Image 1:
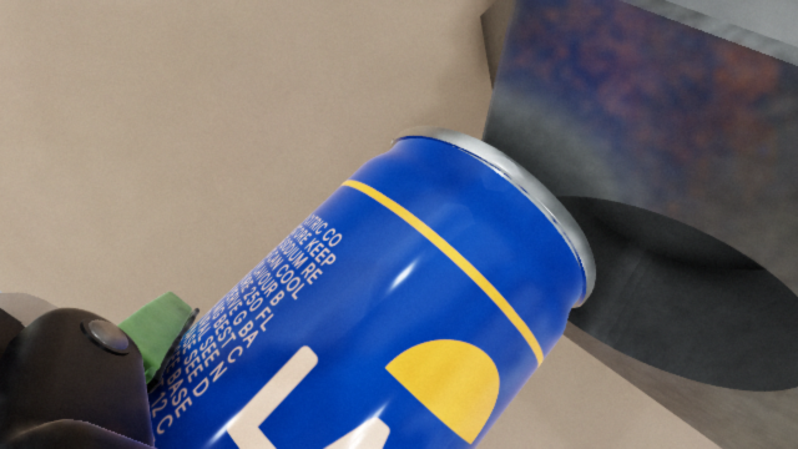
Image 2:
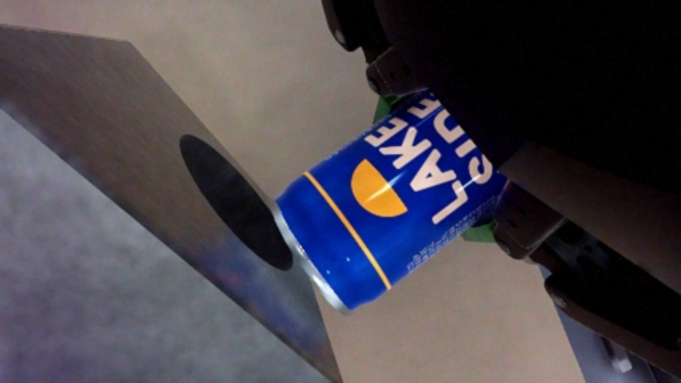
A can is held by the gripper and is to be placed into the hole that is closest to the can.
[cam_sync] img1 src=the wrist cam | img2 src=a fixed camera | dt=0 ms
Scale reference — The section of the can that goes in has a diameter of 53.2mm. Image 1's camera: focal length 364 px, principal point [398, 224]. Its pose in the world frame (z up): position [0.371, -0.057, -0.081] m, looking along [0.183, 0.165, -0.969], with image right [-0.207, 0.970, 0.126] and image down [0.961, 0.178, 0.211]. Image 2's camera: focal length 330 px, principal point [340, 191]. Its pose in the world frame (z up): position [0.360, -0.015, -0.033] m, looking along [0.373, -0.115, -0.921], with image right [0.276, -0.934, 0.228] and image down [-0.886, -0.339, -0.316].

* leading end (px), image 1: [486, 213]
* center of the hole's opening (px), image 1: [622, 296]
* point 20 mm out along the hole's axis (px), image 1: [574, 378]
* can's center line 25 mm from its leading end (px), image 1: [411, 296]
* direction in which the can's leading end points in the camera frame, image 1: [0.68, -0.71, 0.21]
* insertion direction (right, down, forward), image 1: [0.64, -0.70, 0.31]
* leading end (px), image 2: [304, 260]
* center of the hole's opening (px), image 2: [242, 201]
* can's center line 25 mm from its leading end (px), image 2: [357, 220]
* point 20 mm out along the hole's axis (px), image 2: [290, 166]
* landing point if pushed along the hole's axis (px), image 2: [299, 263]
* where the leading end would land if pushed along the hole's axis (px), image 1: [492, 206]

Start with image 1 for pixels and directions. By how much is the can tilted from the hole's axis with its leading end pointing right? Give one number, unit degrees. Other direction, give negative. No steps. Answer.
+4

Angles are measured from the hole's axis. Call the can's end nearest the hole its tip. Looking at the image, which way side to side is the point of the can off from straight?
Right

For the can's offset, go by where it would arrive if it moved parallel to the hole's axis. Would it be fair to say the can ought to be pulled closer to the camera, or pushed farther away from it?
pushed

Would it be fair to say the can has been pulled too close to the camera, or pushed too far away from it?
pulled

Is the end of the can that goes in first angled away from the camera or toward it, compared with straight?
toward

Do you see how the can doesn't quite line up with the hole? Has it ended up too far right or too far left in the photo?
It's ended up too far left.

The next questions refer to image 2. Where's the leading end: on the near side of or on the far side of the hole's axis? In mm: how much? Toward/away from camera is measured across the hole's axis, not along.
12.0 mm to the far side
